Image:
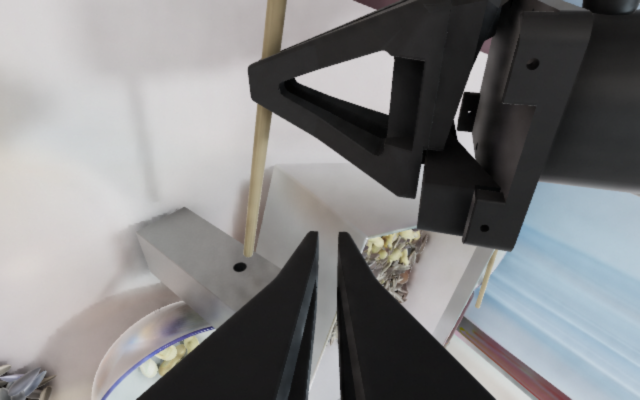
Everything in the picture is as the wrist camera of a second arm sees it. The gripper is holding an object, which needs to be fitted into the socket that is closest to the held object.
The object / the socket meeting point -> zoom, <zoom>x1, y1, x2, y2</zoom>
<zoom>210, 190, 310, 290</zoom>
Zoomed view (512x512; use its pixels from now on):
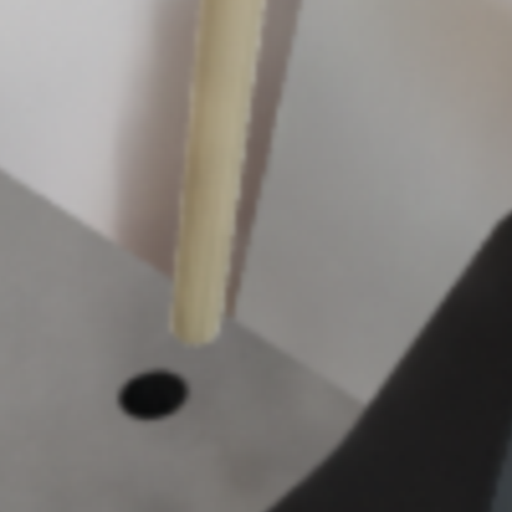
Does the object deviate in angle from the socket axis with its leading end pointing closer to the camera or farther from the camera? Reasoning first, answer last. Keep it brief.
If it were straight, the object would be seen about 48° from end-on
It's seen about 44° from end-on
Its tail end leans 48 - 44 = 4° closer to the camera, so its leading end points farther from the camera
Final answer: Farther
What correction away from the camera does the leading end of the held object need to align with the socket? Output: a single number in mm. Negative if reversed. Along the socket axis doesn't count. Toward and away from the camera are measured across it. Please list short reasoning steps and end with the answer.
Leading end at (194, 333), socket at (153, 394)
Gap along the axis ≈ 11.6 mm
Pushed straight in, it lands at (205, 405)
Its miss has a component of 20.4 px closer to the camera
Scale that way ≈ 5.96 px/mm
Offset = 20.4 / 5.96 = 3.4 mm
Final answer: +3.4
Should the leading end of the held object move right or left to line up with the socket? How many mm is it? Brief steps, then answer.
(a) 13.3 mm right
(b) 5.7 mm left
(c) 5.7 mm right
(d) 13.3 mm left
Leading end at (194, 333), socket at (153, 394)
Gap along the axis ≈ 11.6 mm
Pushed straight in, it lands at (205, 405)
Its miss has a component of 49.2 px right
Scale that way ≈ 8.67 px/mm
Offset = 49.2 / 8.67 = 5.7 mm
Final answer: b
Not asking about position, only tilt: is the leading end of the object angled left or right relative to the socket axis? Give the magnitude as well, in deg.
10° left
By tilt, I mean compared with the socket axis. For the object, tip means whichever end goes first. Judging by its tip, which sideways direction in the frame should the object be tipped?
Right
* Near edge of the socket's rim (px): (156, 417)
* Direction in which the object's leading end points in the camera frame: [-0.19, 0.79, 0.58]
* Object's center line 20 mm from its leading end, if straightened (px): (173, 197)
